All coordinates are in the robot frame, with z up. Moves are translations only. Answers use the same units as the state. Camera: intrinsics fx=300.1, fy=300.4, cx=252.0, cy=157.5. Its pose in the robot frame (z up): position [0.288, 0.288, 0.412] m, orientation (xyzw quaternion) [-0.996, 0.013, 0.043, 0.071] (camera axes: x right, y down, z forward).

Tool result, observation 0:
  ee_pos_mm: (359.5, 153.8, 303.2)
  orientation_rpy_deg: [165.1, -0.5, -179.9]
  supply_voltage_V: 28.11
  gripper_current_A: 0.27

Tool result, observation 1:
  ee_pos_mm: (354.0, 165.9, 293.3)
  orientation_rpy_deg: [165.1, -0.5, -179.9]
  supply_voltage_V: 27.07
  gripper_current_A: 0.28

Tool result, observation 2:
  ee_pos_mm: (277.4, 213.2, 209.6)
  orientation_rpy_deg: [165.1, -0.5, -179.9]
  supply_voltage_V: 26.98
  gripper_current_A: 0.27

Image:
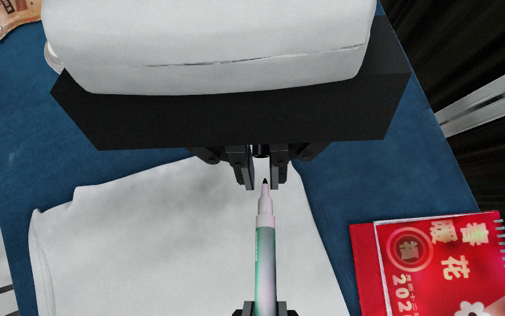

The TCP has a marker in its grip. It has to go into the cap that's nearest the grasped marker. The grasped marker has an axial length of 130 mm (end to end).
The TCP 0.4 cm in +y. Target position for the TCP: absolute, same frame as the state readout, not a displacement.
(277.4, 217.2, 209.6)
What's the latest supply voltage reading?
26.98 V
